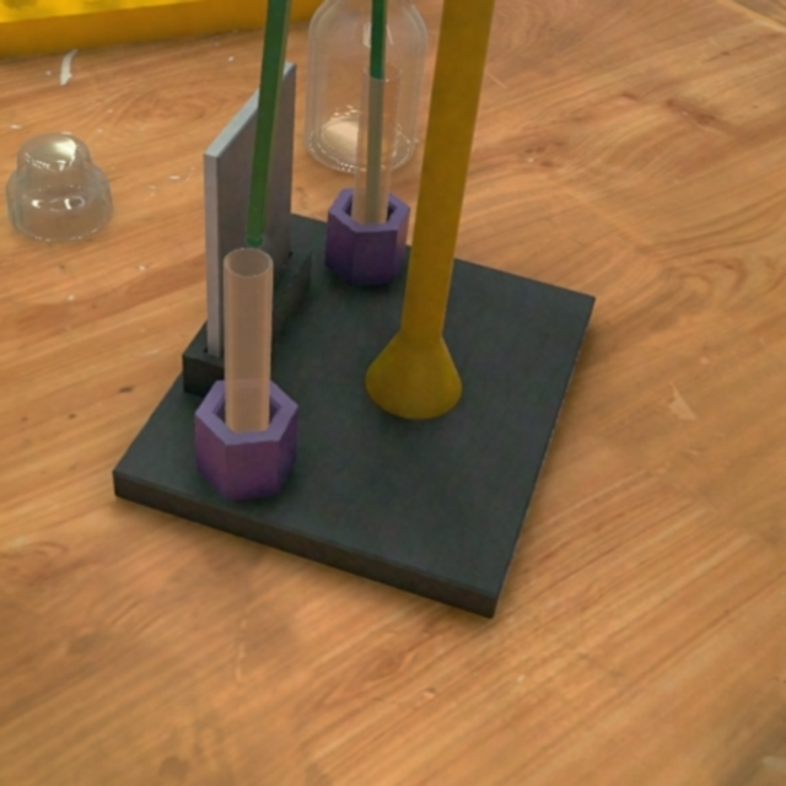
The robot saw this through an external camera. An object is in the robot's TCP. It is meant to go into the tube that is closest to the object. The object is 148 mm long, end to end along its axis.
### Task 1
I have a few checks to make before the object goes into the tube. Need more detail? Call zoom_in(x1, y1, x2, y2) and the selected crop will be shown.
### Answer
zoom_in(180, 130, 370, 320)
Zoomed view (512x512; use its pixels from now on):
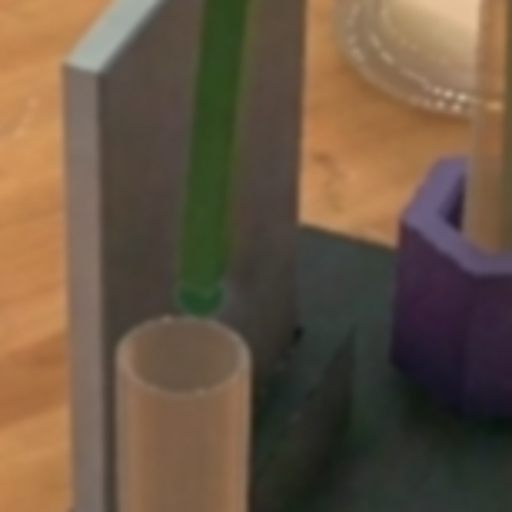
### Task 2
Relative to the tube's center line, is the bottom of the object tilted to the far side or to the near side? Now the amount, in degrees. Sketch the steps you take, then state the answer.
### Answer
Bottom at (198, 311)
30 mm back along its center line: (223, 81)
If it were straight, that would be at (201, 39)
The difference has a component of 35.4 px to the near side
At about 6.38 px/mm, that's 35.4 / 6.38 = 5.5 mm
Its back end leans asin(5.5 / 30) = 11° that way, so its bottom points to the far side
Answer: far side, 11 deg
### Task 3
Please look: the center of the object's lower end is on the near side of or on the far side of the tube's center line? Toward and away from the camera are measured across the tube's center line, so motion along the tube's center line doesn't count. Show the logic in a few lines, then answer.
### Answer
Bottom at (198, 311), tube at (183, 355)
Gap along the axis ≈ 3.7 mm
Pushed straight in, it lands at (198, 341)
Its miss has a component of 13.5 px to the far side
Scale that way ≈ 6.54 px/mm
Offset = 13.5 / 6.54 = 2.1 mm
Answer: far side
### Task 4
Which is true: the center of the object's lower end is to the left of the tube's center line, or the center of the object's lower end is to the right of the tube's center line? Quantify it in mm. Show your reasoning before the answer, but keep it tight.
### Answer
Bottom at (198, 311), tube at (183, 355)
Gap along the axis ≈ 3.7 mm
Pushed straight in, it lands at (198, 341)
Its miss has a component of 14.8 px right
Scale that way ≈ 10.64 px/mm
Offset = 14.8 / 10.64 = 1.4 mm
Answer: right, 1.4 mm
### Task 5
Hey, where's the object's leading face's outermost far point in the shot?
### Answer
(198, 294)
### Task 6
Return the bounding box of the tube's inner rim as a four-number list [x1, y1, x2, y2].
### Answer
[126, 320, 239, 390]
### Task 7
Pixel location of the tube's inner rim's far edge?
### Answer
(183, 320)
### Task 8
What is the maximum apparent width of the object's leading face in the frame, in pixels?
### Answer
46 px
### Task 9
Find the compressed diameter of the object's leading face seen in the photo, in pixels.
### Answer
34 px
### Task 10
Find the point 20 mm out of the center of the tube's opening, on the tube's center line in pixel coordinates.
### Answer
(184, 181)
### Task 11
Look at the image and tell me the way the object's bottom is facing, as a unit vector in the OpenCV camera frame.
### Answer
[-0.17, 0.57, 0.81]
